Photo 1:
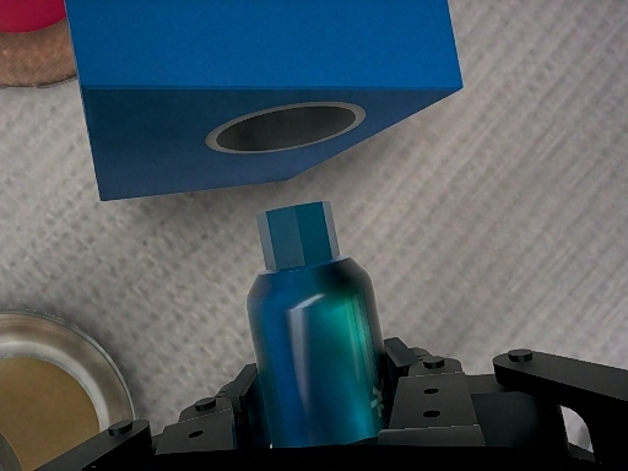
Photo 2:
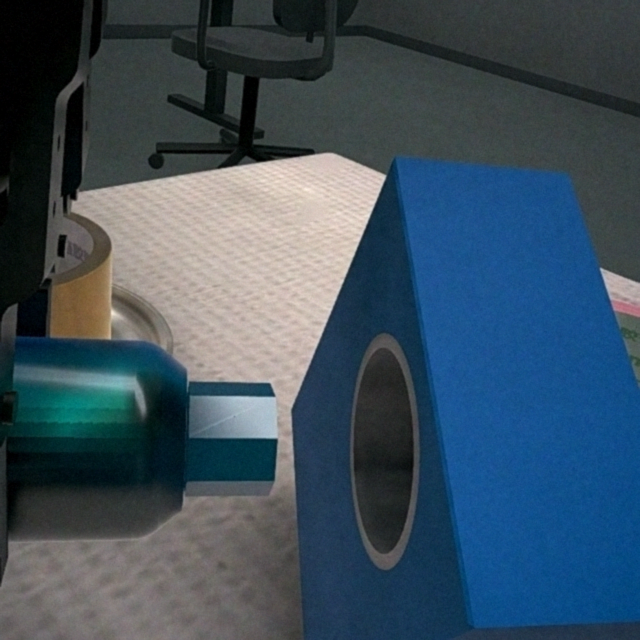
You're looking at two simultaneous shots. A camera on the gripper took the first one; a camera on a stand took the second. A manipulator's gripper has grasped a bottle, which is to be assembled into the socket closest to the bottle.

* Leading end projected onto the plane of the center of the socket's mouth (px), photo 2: (377, 440)
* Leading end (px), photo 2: (269, 438)
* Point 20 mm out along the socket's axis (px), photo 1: (298, 195)
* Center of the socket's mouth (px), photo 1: (286, 131)
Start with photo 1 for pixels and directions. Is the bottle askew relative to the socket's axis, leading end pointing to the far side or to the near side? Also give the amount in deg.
1° to the near side
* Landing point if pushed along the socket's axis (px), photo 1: (279, 133)
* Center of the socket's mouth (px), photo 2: (379, 448)
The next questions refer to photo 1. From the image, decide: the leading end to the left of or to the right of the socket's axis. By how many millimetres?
2.4 mm left
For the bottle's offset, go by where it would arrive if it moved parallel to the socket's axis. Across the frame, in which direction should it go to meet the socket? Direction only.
right
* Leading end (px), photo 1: (293, 208)
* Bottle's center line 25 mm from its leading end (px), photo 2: (148, 437)
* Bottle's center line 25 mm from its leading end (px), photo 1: (308, 287)
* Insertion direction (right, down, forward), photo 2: [0.98, 0.05, 0.21]
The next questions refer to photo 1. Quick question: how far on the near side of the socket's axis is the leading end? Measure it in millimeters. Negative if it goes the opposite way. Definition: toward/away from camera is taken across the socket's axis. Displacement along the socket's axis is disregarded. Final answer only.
0.2
